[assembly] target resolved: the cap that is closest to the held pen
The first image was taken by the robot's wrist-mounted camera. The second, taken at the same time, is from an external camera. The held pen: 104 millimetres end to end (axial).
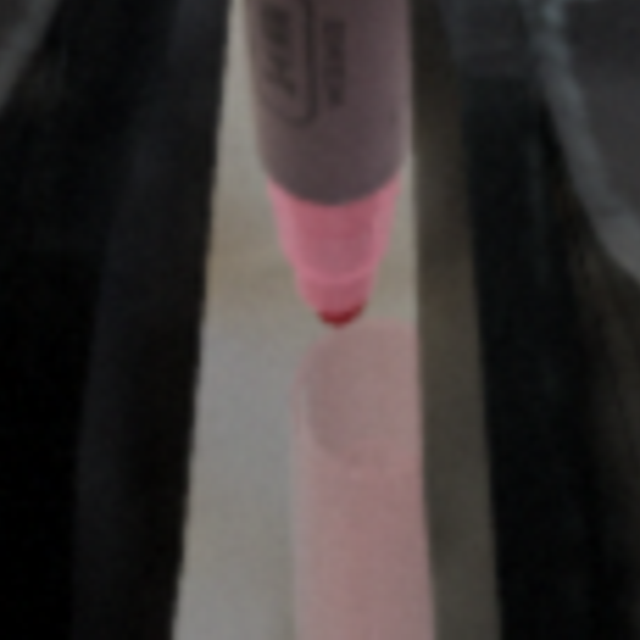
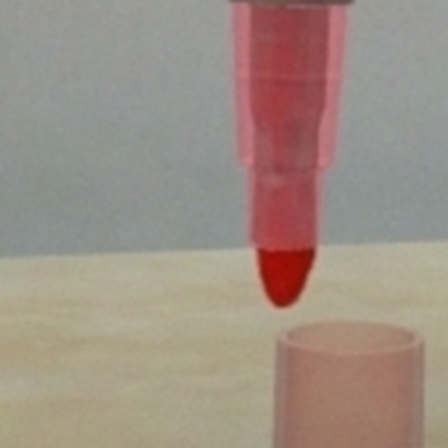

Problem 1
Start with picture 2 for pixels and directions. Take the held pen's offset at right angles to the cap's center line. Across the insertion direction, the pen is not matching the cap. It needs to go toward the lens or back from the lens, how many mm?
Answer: Toward the lens, 2 mm.

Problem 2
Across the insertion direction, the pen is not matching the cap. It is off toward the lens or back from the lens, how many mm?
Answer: Back from the lens, 2 mm.

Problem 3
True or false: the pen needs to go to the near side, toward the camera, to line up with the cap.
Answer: True

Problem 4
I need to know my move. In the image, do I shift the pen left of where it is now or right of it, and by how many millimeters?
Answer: Right of it, 6 mm

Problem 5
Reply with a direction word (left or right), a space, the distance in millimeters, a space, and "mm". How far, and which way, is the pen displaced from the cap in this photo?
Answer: left 6 mm
